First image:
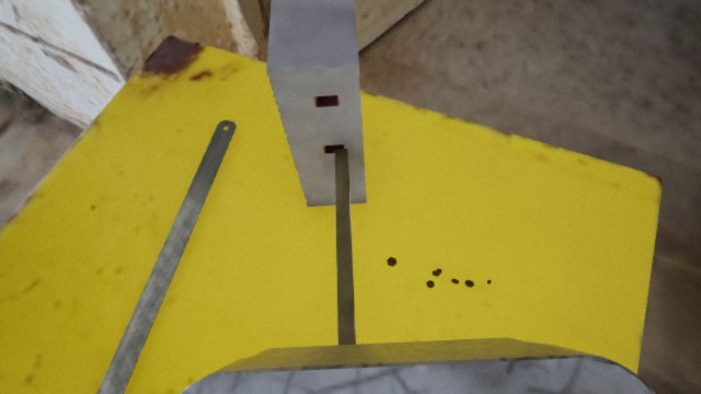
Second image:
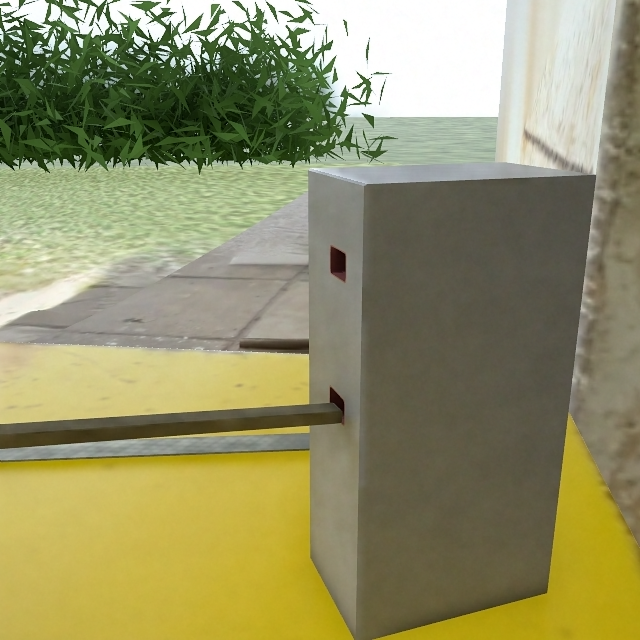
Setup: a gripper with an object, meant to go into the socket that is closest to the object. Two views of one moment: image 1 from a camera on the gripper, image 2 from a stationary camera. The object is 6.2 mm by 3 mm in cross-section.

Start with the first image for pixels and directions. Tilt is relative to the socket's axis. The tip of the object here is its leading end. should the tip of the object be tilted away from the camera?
no
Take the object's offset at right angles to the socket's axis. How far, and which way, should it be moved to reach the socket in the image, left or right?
3.4 mm left
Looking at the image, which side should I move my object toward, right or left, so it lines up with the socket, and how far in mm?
Left, 3.4 mm
